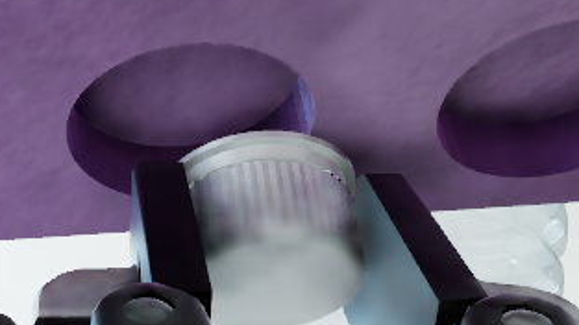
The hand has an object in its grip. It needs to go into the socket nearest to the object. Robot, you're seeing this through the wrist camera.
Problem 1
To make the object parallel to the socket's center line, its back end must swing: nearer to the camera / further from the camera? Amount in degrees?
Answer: 0°

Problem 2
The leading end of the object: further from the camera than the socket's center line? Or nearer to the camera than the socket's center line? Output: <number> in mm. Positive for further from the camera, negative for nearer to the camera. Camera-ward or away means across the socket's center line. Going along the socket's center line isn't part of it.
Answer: 15

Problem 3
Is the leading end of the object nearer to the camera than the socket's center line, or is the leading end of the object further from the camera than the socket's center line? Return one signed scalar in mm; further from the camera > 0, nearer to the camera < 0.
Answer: 15
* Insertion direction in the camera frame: [-0.06, -0.78, 0.63]

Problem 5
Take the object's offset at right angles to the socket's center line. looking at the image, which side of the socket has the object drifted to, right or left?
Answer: right
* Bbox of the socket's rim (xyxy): [65, 43, 314, 200]

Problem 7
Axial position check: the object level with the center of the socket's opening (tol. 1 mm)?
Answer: Yes
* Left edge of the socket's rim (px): (68, 147)
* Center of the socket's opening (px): (190, 128)
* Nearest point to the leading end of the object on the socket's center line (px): (190, 131)
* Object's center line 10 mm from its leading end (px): (265, 247)
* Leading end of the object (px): (256, 187)
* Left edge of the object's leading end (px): (160, 200)
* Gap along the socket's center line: 1 mm

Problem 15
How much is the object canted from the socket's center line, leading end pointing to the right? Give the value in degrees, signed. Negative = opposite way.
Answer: 1
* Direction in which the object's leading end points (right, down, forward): [-0.03, -0.78, 0.62]
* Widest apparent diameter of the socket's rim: 250 px
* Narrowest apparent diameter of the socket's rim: 155 px
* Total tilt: 1°
